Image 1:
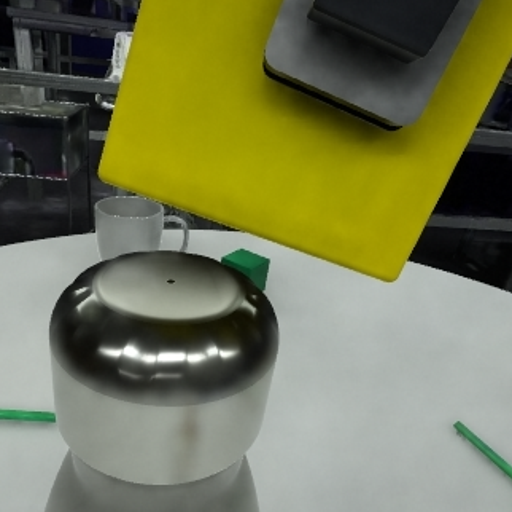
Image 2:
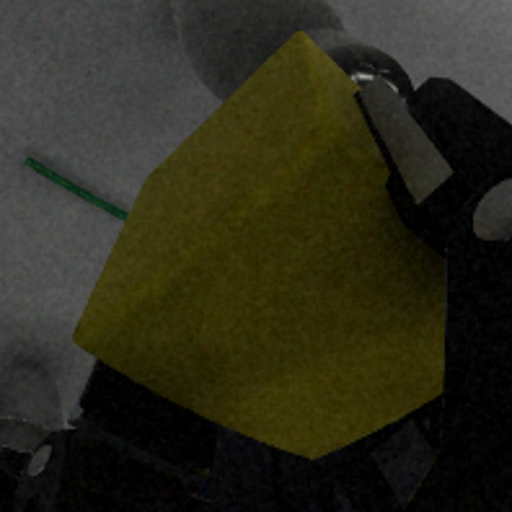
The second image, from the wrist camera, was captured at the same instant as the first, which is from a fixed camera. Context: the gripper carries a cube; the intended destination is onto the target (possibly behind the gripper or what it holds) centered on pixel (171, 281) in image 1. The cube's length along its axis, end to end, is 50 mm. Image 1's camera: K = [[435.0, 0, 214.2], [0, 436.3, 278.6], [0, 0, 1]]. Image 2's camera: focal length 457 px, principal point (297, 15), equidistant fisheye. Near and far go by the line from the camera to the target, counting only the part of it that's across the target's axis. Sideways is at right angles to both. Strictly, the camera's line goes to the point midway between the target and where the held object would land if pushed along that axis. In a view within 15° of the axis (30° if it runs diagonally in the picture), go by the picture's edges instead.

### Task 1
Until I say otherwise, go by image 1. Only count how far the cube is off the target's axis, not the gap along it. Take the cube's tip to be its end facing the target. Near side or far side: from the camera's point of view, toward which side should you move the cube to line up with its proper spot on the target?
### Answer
Near side

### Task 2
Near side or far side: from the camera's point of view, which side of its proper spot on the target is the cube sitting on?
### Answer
Far side

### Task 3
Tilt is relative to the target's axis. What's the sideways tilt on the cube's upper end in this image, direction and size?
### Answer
Right, 13°

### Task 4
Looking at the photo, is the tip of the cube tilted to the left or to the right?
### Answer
To the left.

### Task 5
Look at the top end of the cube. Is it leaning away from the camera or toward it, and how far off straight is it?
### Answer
Away from the camera, 8 degrees

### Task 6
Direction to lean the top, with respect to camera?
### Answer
Toward the camera.

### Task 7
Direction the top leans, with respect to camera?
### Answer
Away from the camera.

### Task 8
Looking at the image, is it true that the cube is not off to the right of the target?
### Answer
No

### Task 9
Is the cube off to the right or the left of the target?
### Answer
It's off to the right.

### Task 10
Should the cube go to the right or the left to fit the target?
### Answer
It should go to the left.
